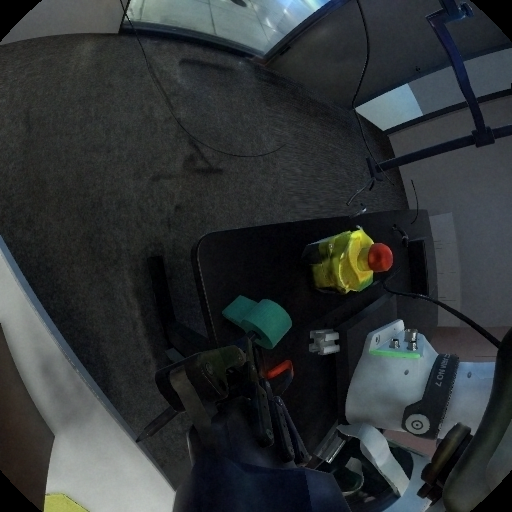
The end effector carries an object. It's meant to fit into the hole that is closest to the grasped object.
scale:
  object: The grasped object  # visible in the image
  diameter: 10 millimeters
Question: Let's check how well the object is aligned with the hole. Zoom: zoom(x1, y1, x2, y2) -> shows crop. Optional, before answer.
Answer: zoom(210, 280, 310, 380)
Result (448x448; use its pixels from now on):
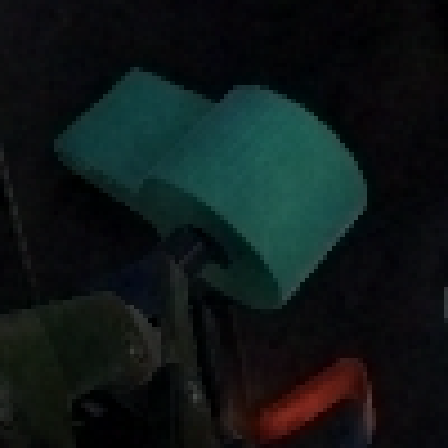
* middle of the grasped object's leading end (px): [194, 242]
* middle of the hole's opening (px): [207, 246]
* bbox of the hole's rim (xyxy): [184, 225, 231, 268]
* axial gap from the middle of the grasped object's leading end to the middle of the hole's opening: 1.3 mm
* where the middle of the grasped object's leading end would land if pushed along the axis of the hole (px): [199, 237]
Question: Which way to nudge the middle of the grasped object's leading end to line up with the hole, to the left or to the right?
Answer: right
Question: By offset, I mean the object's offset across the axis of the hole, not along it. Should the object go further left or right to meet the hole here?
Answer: right
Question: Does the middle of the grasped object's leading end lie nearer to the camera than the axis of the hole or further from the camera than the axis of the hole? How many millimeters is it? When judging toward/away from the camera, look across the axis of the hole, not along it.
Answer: Unclear from this view: probably between 5.0 mm nearer and 7.0 mm further. A closer look or another angle would help.
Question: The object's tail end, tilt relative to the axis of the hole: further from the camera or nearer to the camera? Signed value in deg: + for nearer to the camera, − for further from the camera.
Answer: -1
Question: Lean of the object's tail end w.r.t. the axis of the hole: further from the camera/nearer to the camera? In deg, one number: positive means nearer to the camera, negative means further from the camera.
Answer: -1
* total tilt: 1°
